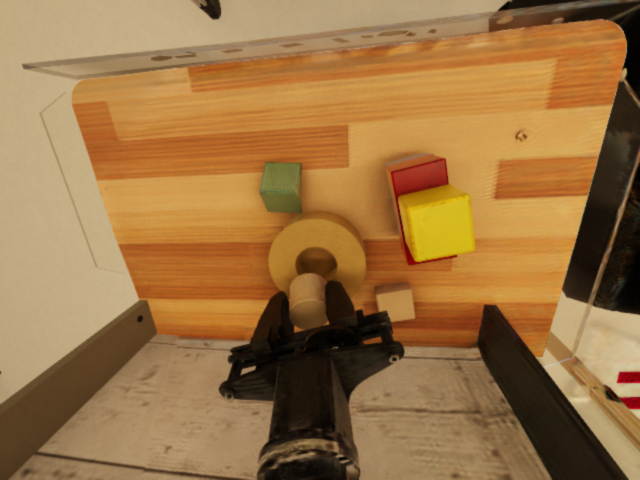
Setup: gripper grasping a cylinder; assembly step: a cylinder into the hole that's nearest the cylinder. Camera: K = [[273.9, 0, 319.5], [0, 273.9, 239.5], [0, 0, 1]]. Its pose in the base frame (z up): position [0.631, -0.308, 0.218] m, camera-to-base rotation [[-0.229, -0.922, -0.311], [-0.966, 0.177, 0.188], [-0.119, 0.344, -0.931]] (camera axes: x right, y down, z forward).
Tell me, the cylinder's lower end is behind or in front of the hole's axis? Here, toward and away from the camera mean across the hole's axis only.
Behind
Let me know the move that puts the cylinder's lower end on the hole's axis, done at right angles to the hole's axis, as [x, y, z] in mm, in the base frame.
[12.8, -7.7, 0.0]
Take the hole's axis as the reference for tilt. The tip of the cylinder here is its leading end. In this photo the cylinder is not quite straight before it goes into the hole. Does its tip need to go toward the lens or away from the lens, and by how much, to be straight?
Away from the lens, 8°
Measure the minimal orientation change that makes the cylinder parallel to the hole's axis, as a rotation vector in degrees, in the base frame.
[-7, 13, 0]
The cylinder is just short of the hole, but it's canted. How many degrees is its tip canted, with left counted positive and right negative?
+13°
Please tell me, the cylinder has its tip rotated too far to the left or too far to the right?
Too far to the left.
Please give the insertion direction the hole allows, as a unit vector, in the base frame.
[0.00, 0.00, -1.00]
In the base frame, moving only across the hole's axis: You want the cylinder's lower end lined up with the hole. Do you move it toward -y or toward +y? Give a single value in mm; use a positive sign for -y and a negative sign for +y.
7.7
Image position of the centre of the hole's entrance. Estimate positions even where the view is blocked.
[316, 266]
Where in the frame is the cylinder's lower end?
[309, 287]
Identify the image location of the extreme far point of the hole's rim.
[310, 284]
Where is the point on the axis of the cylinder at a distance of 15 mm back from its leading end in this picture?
[309, 301]
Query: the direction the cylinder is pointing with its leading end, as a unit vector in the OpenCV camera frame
[-0.06, -0.52, 0.85]
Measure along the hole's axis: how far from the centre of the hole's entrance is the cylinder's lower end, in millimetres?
8.4 mm
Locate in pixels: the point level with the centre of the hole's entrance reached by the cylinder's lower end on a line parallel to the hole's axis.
[310, 282]
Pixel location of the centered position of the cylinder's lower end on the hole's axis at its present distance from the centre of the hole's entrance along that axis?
[314, 271]
